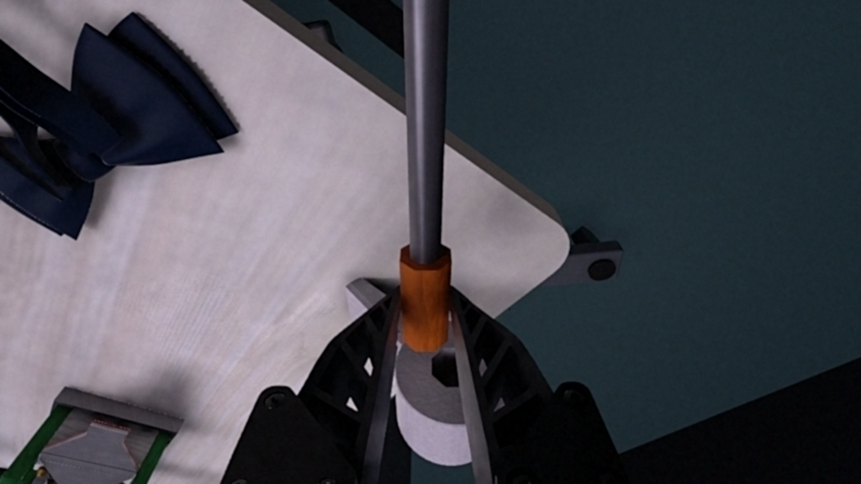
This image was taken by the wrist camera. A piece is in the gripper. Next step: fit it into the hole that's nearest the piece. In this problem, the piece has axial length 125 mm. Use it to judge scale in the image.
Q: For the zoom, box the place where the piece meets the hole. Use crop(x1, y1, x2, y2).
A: crop(210, 140, 510, 440)
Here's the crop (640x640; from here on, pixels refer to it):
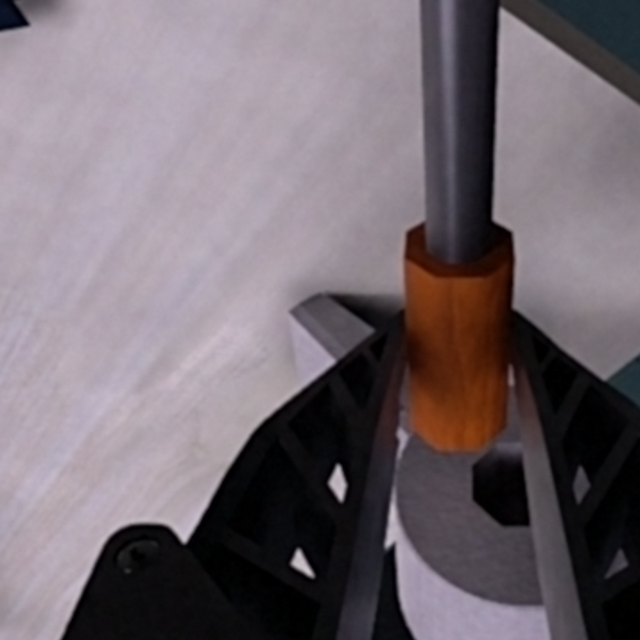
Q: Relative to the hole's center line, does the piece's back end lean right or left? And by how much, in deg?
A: 1 degree left
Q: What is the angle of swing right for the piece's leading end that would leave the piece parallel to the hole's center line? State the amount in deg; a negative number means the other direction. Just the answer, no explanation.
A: -1
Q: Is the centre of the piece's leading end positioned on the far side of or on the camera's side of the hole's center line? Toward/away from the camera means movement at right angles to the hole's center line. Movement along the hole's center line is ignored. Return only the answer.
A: camera's side
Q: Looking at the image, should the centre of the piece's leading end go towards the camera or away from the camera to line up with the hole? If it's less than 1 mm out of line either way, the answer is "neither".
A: away
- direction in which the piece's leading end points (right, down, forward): [-0.01, 0.82, 0.58]
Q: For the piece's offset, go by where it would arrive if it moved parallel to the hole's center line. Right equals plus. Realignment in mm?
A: 12.4 mm
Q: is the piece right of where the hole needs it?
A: no
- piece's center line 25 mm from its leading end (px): (459, 310)
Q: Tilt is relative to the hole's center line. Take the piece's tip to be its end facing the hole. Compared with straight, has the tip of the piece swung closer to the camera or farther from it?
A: closer
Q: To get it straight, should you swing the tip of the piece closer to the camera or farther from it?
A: farther
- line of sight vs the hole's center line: 33 degrees
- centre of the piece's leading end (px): (458, 413)
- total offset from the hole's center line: 13.2 mm
